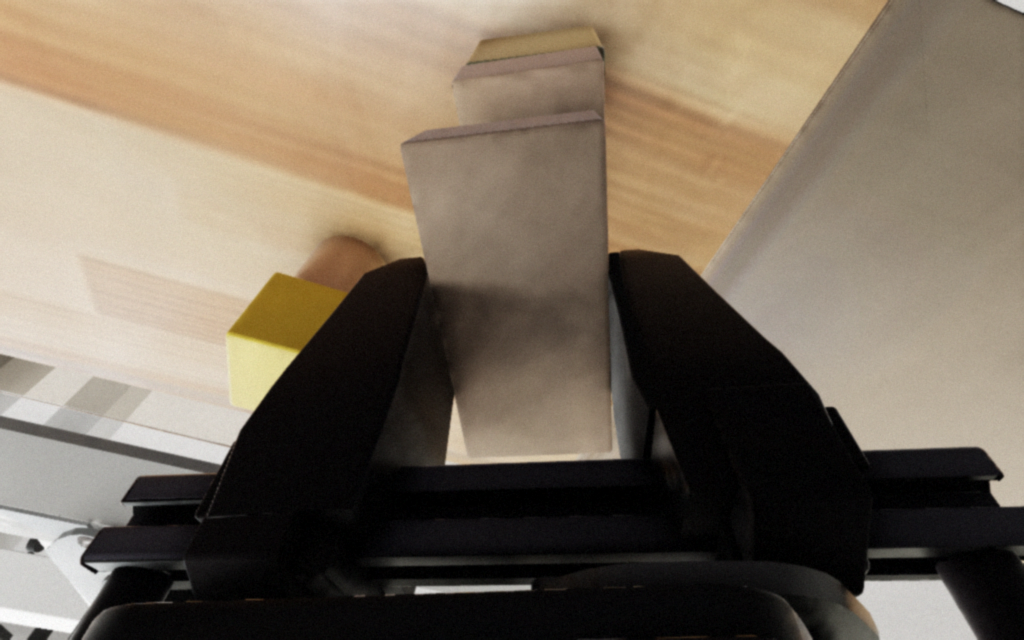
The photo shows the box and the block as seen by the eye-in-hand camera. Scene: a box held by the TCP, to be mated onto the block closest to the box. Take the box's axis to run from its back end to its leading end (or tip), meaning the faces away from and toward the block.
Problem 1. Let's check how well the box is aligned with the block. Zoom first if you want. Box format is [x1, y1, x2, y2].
[290, 0, 900, 610]
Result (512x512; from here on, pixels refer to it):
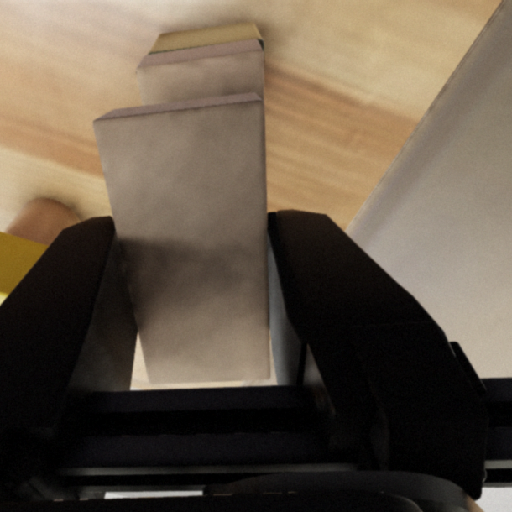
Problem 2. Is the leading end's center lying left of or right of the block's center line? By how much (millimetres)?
Left, 0.4 mm
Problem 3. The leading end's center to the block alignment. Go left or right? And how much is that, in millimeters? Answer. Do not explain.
Right, 0.4 mm
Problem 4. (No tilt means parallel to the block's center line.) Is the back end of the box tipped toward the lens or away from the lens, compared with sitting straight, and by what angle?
Toward the lens, 11°
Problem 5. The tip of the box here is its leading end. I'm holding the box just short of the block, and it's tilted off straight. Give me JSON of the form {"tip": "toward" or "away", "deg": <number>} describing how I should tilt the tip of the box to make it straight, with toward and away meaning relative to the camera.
{"tip": "toward", "deg": 11}
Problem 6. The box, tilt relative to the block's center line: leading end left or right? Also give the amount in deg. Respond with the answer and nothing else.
Right, 1°
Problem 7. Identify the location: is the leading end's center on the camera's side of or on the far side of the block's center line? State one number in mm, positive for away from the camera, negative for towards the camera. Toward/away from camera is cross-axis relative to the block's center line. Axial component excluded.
18.0
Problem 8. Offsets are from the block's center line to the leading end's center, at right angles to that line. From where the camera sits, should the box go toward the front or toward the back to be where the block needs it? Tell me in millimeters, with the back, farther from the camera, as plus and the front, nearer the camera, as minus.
-18.0 mm
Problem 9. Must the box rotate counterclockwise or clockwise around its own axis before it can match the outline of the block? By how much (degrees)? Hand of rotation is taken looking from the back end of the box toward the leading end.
0°
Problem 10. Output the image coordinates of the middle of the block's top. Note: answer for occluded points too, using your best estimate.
(204, 125)
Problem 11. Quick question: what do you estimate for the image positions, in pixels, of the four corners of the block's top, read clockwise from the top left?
(133, 67), (265, 48), (266, 174), (157, 185)
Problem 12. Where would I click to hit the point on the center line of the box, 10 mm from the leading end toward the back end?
(196, 259)
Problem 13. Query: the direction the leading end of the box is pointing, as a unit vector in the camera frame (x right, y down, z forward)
[0.07, -0.48, 0.88]
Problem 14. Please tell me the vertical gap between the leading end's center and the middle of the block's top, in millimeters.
23.6 mm
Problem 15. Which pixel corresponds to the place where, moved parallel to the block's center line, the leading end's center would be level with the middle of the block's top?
(200, 190)
